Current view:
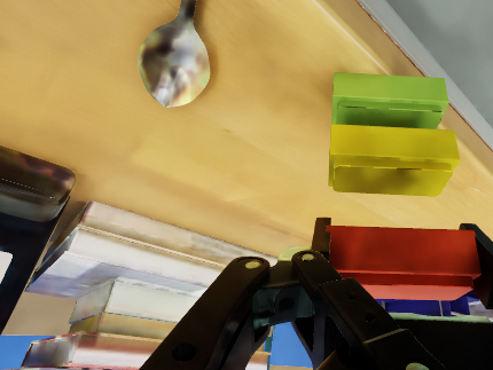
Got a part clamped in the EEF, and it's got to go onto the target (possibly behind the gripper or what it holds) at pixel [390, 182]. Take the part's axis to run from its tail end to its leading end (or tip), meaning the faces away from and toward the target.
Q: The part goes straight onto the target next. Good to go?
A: Yes. It's lined up and straight, so push it straight on.

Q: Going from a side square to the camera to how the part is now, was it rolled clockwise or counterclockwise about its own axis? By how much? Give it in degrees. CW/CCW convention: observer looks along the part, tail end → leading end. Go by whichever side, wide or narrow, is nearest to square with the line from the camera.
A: 12.3 deg clockwise

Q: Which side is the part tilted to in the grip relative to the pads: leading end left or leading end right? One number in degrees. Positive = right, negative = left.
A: -0.5

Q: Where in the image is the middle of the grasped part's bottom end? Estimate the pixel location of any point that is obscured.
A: (394, 240)

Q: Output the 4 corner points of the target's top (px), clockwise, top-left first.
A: (333, 165), (455, 171), (439, 197), (332, 192)

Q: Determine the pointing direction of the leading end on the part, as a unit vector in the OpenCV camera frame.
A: [0.02, -0.86, 0.51]

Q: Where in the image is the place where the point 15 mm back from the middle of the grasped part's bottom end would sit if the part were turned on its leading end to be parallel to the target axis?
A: (395, 272)

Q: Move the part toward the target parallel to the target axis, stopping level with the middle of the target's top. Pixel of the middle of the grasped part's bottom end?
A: (390, 182)
